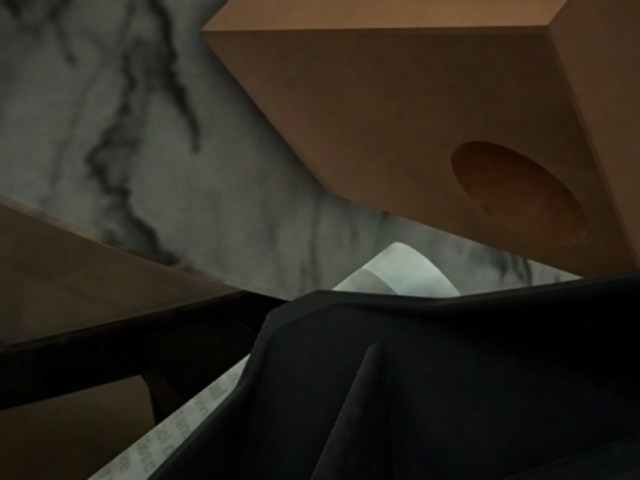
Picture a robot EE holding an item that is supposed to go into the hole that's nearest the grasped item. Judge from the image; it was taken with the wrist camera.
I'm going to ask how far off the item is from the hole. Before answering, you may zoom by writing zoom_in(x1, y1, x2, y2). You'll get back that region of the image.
zoom_in(240, 0, 630, 390)
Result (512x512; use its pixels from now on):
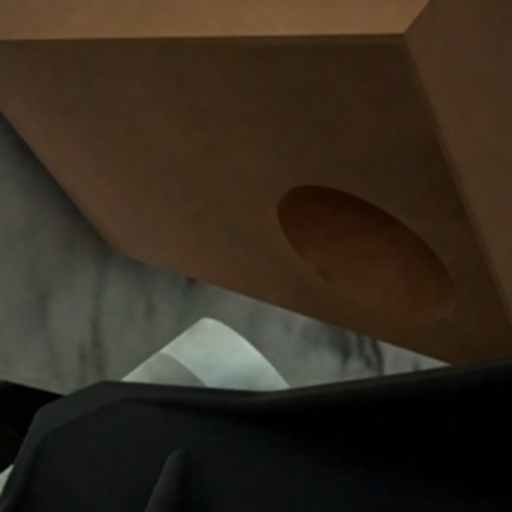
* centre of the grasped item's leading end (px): [256, 390]

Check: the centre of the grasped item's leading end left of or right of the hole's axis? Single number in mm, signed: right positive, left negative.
-0.4

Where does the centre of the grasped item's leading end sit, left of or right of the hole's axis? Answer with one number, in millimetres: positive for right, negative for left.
-0.4

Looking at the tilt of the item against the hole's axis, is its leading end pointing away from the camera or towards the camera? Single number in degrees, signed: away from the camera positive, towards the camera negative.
2

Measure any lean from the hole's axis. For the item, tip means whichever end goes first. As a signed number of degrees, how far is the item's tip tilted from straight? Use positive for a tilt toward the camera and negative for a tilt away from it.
-2°

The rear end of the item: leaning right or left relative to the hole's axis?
left

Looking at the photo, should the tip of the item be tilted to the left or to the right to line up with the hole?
To the left.

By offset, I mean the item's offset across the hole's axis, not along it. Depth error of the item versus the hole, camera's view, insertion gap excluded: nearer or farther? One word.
farther

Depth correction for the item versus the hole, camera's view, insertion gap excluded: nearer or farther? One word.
nearer
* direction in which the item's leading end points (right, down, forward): [0.79, -0.59, 0.20]
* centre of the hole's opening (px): [361, 256]
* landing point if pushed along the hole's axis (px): [346, 270]
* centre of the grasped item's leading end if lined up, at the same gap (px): [265, 382]
